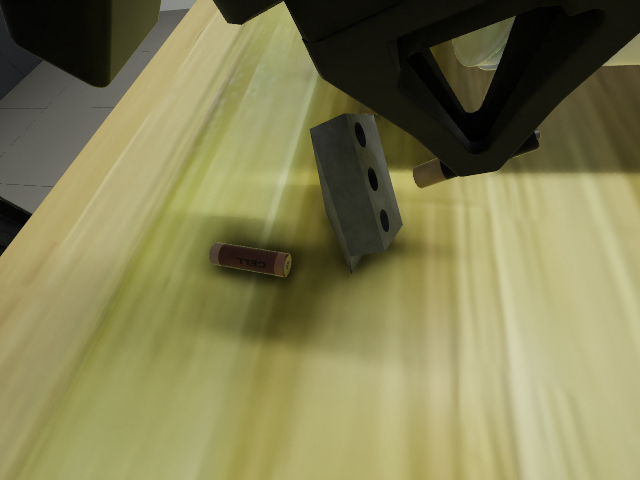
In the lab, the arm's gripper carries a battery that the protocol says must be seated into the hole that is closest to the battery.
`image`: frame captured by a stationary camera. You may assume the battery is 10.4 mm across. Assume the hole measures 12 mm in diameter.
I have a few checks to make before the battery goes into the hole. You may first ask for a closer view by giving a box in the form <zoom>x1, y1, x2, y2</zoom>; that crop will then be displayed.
<zoom>340, 110, 470, 240</zoom>
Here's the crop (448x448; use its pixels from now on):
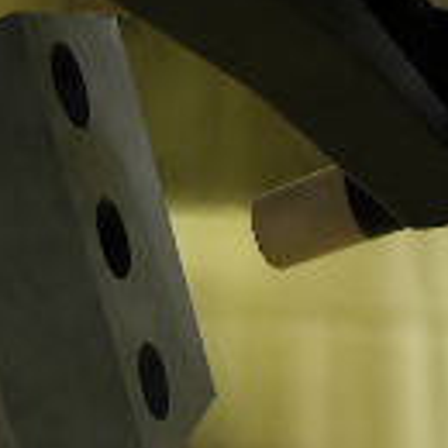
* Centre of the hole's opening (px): (113, 238)
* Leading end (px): (267, 234)
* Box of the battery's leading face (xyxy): [248, 196, 285, 272]
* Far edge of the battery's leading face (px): (280, 229)
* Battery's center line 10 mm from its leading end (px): (343, 206)
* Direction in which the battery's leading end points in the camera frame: [-0.72, 0.20, 0.67]
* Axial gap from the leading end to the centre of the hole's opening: 0.0202 m
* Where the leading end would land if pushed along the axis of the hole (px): (123, 273)
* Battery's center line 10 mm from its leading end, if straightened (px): (348, 212)
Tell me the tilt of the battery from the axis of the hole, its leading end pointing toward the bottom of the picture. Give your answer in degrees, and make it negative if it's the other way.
5
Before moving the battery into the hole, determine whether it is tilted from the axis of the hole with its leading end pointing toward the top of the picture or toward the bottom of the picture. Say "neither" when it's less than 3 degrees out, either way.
Down
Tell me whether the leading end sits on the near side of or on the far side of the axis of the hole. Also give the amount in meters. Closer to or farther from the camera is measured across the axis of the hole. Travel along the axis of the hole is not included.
0.0004 m to the far side
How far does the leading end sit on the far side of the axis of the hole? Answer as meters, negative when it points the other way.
0.0004
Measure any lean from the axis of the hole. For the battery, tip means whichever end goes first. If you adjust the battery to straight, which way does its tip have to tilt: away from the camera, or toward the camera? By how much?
Toward the camera, 9 degrees
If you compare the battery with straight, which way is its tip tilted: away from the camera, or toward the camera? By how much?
Away from the camera, 9 degrees
